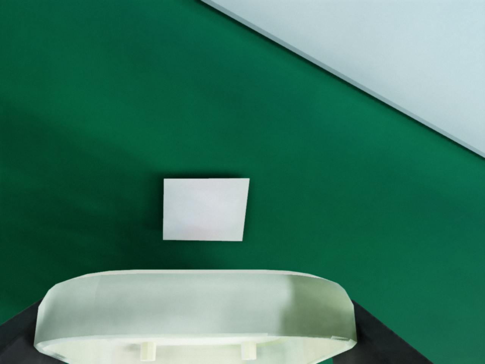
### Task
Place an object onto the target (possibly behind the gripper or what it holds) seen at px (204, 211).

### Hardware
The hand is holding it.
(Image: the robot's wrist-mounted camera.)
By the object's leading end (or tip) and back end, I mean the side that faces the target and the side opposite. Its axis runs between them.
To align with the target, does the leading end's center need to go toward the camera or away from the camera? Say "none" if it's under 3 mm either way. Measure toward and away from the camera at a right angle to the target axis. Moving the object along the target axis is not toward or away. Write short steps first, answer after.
Leading end at [199, 316], target at [204, 211]
Gap along the axis ≈ 29.7 mm
Pushed straight on, it lands at [201, 230]
Its miss has a component of 19.7 px away from the camera
Scale that way ≈ 2.7 px/mm
Offset = 19.7 / 2.7 = 7.3 mm
So: toward
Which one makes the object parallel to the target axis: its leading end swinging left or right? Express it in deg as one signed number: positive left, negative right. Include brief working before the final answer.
Leading end at [199, 316]
10 mm back along its center line: [198, 360]
If it were straight, that would be at [198, 352]
The difference has a component of 0.8 px right
At about 4.42 px/mm, that's 0.8 / 4.42 = 0.2 mm
Its back end leans asin(0.2 / 10) = 1° that way, so its leading end points left
So: -1
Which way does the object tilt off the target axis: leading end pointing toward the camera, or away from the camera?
toward
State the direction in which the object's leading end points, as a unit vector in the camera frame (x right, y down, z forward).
[-0.02, -0.92, 0.39]
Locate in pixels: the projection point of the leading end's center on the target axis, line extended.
[202, 295]
